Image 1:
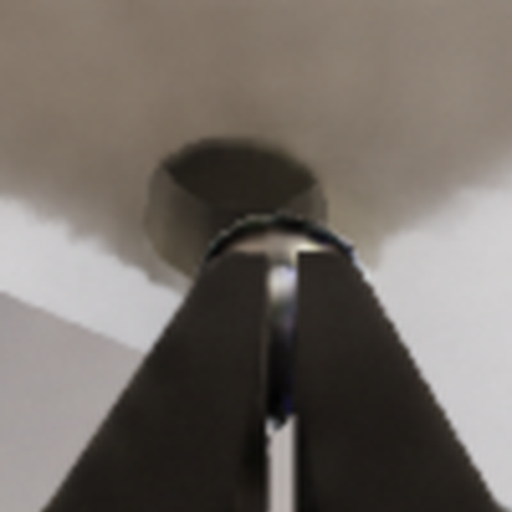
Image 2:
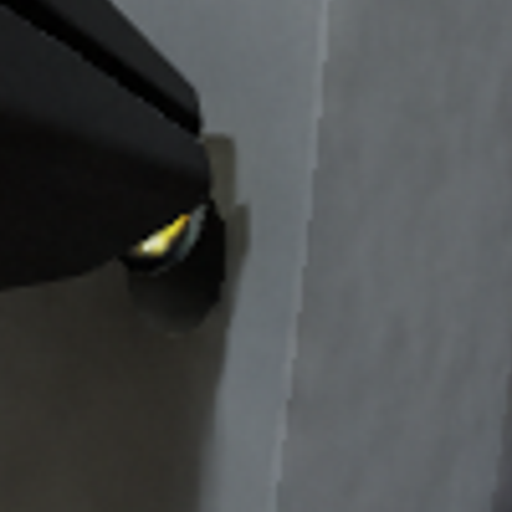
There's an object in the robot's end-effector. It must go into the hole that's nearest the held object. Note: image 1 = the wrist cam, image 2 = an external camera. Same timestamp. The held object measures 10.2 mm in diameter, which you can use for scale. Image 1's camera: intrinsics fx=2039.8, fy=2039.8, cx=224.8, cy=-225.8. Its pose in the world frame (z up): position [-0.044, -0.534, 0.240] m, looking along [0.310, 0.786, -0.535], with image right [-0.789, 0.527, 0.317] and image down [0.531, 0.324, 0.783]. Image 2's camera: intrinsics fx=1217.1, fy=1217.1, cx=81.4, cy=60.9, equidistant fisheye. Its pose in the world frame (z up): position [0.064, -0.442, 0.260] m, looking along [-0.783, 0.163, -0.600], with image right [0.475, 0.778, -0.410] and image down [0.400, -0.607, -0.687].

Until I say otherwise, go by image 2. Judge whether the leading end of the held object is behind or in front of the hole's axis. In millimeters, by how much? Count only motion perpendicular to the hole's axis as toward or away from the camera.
1.0 mm in front
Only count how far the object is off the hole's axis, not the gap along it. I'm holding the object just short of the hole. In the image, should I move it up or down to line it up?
down
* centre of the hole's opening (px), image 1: (234, 214)
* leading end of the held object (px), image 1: (283, 273)
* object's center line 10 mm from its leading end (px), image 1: (274, 389)
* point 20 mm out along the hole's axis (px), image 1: (207, 463)
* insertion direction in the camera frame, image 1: [0.07, -0.42, 0.90]
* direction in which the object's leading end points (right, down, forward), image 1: [0.08, -0.40, 0.91]
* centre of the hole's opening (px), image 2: (174, 258)
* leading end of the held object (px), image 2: (169, 203)
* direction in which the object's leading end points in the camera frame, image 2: [0.81, 0.16, 0.56]
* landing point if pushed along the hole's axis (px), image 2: (189, 205)
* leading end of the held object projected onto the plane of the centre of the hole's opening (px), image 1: (285, 252)
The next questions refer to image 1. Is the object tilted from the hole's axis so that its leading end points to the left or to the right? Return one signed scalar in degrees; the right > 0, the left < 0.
0
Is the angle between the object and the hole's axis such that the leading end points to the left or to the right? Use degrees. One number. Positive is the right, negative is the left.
0
